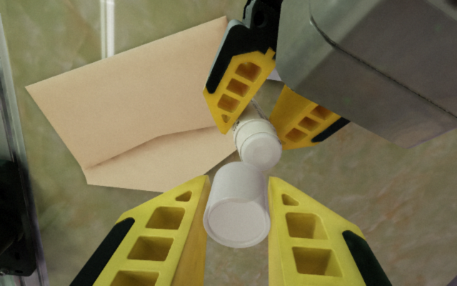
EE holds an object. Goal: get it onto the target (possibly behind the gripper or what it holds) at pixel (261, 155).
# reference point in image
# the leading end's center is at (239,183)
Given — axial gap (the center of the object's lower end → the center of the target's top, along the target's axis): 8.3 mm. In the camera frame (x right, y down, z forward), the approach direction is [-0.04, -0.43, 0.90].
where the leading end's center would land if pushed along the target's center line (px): (238,174)

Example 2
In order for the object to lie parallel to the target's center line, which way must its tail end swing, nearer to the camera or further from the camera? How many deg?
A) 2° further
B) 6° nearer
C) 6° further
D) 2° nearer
A

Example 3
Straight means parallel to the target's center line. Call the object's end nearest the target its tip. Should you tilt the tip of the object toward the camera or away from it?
toward

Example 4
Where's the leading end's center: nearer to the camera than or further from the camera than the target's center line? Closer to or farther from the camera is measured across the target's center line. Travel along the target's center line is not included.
further

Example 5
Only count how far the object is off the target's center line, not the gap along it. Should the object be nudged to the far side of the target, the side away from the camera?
No
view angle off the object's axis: 36°
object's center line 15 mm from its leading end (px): (237,204)
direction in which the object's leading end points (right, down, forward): [0.09, -0.42, 0.90]

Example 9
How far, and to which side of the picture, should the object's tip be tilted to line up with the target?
7° to the left

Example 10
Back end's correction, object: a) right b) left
a
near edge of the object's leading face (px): (233,161)
